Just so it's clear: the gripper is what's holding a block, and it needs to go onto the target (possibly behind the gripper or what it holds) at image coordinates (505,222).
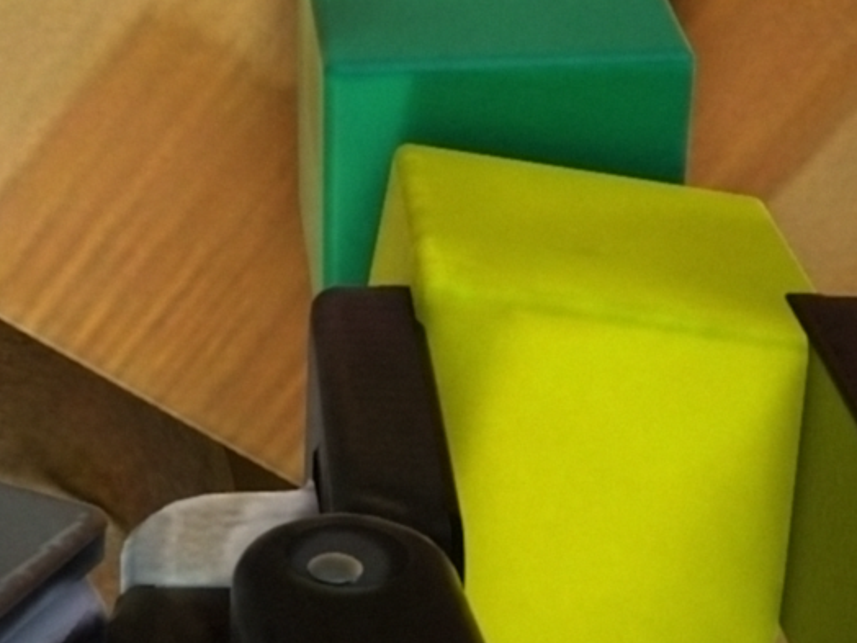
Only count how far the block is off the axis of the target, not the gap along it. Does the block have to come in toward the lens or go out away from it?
in

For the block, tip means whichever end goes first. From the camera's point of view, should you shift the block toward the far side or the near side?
The near side

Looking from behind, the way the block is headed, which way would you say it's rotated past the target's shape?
Clockwise.

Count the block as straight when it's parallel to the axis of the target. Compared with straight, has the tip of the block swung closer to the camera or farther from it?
farther

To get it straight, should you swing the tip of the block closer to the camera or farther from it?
closer

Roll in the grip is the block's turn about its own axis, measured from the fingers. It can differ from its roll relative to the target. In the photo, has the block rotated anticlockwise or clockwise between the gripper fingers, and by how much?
It has rotated 8° clockwise between the fingers.

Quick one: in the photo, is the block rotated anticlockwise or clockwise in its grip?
It's rotated clockwise in its grip.

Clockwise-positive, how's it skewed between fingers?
+8°
